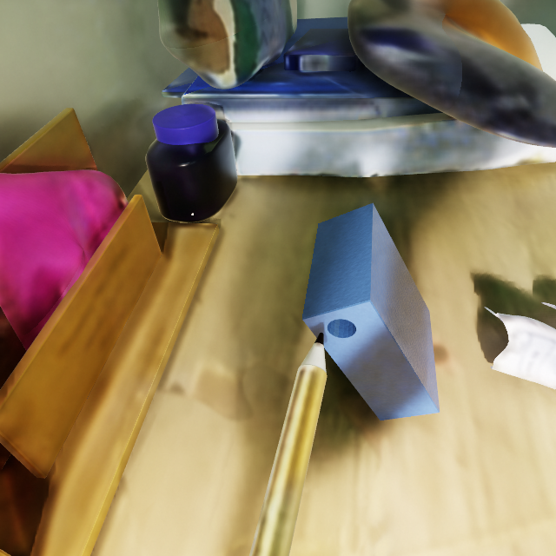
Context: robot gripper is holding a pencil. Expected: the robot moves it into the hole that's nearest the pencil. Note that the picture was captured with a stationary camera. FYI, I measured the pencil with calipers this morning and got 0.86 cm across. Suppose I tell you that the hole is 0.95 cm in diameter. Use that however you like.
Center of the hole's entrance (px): (341, 328)
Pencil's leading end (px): (321, 332)
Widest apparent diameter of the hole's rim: 29 px
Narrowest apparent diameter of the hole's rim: 19 px
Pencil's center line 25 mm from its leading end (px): (304, 406)
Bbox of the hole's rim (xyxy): [327, 319, 356, 337]
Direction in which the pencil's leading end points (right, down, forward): [0.25, -0.73, 0.64]
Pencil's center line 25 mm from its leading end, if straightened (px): (312, 404)
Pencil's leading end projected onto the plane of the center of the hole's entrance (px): (323, 316)

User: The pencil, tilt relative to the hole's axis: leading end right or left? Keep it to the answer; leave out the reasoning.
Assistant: Right

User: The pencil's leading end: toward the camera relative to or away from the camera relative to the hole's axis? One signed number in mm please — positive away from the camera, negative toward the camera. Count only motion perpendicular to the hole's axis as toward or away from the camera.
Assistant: -5.0

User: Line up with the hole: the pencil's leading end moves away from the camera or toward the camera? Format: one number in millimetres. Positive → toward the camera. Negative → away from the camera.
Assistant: -5.0

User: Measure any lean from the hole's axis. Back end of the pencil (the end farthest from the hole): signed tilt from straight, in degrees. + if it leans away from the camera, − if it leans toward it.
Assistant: 5°

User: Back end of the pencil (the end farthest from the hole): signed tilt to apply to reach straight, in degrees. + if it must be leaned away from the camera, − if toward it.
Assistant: -5°
